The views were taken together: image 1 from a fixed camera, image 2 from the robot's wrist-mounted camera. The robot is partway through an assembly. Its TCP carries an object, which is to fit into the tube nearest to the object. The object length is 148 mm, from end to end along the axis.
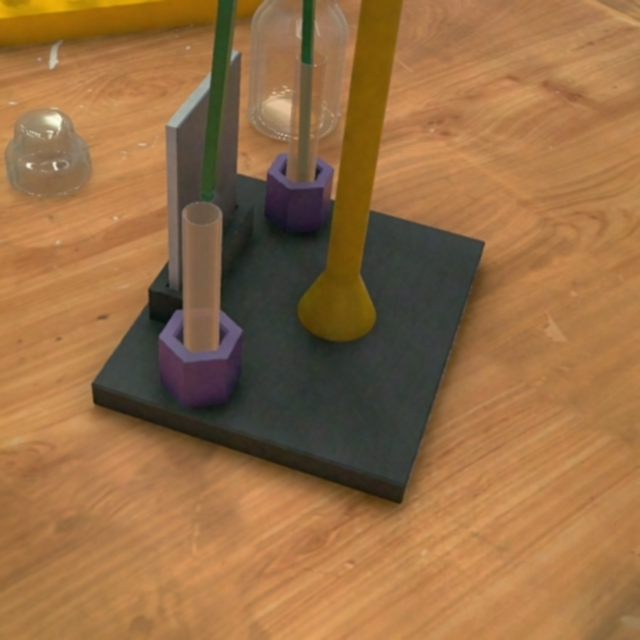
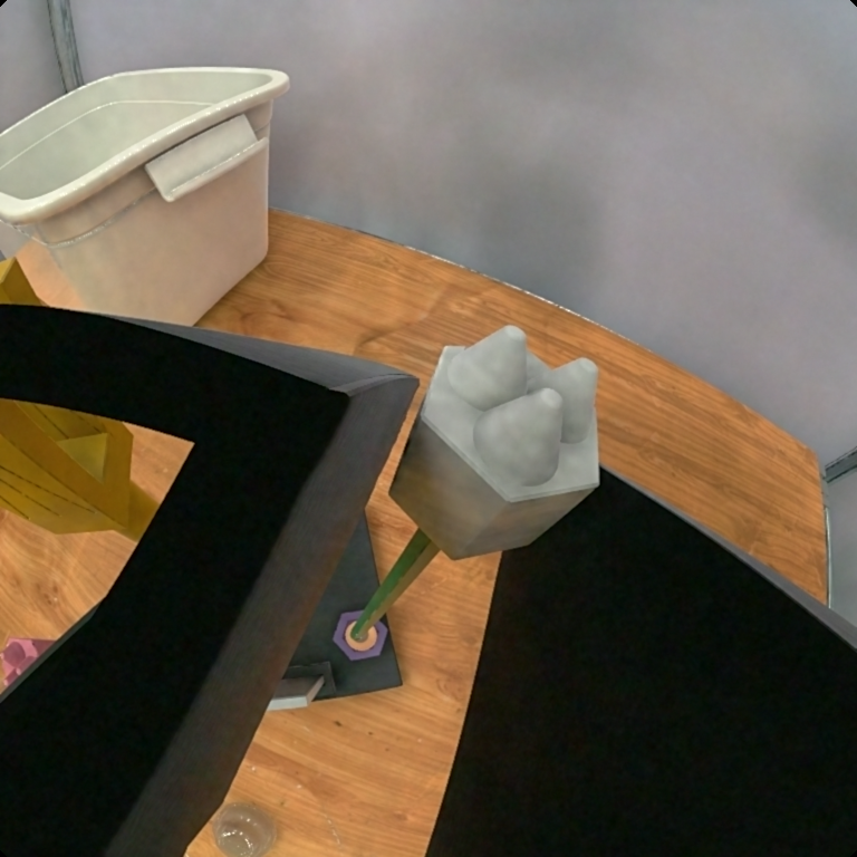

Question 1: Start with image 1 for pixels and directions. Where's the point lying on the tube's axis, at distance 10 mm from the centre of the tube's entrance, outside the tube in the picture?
[202, 187]
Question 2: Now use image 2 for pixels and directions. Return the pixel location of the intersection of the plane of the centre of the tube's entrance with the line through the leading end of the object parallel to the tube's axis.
[355, 635]
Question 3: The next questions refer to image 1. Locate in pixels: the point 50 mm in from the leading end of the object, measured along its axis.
[219, 76]
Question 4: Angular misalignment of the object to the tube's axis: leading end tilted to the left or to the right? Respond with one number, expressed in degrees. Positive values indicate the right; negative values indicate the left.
-4
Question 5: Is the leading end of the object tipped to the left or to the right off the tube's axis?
Left
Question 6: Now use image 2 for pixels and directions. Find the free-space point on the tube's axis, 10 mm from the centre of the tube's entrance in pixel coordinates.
[361, 635]
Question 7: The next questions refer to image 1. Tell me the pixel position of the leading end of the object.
[206, 200]
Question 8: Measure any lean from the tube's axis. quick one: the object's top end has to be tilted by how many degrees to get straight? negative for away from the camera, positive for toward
-11°
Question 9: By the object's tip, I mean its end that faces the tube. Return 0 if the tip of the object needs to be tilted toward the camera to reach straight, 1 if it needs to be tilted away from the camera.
0
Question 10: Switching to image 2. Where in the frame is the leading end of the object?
[355, 635]
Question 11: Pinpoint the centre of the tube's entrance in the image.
[361, 635]
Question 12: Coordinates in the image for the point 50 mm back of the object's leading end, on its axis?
[374, 610]
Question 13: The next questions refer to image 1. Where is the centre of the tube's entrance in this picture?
[202, 213]
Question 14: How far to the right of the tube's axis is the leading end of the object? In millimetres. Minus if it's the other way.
+1.4
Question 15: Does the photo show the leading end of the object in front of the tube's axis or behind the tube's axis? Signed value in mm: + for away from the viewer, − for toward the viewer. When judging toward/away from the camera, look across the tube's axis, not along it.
+2.1
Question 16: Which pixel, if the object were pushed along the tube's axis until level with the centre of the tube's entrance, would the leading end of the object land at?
[206, 209]
